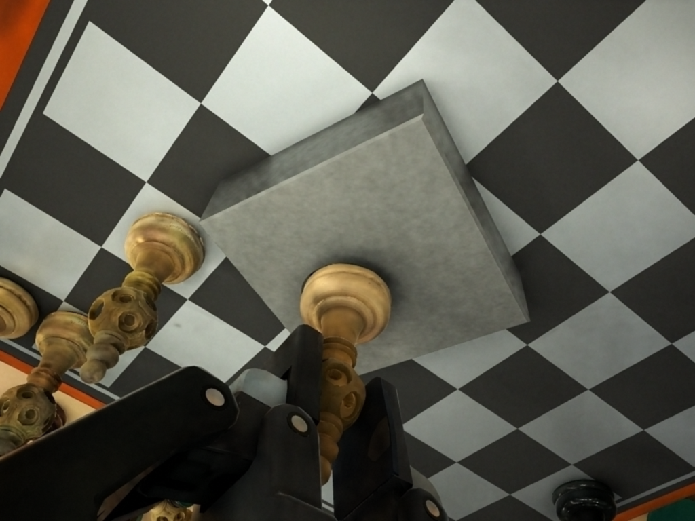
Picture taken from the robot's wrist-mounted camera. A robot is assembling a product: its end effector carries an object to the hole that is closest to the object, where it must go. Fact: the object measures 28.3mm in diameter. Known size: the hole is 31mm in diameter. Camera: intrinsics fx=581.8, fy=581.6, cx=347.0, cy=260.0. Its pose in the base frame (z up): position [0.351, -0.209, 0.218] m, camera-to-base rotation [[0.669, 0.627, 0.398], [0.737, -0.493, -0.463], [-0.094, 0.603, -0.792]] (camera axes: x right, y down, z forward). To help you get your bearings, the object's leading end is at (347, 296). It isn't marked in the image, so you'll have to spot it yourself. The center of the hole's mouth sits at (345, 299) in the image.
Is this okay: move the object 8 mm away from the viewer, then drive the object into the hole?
Yes. It's already straight, so go ahead.

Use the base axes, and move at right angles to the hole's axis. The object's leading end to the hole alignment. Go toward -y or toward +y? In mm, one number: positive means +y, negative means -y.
-7

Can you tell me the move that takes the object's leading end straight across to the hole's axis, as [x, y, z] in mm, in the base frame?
[5.3, -6.6, 0.0]

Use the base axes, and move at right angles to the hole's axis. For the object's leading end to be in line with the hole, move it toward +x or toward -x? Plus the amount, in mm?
+x, 5 mm

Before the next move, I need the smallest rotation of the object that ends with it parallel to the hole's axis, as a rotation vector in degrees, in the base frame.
[0, 1, 0]

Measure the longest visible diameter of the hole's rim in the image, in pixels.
91 px

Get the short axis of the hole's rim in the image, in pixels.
67 px

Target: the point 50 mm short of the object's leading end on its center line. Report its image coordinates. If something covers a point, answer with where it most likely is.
(327, 422)

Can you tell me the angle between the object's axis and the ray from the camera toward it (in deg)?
40.3°

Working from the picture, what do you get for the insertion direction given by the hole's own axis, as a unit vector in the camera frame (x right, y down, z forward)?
[0.09, -0.60, 0.79]

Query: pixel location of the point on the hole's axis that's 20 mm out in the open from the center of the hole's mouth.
(339, 340)

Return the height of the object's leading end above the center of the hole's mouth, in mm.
8 mm

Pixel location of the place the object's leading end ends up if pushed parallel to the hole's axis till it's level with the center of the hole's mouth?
(349, 280)

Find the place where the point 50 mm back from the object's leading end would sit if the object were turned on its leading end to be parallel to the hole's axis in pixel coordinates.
(328, 424)
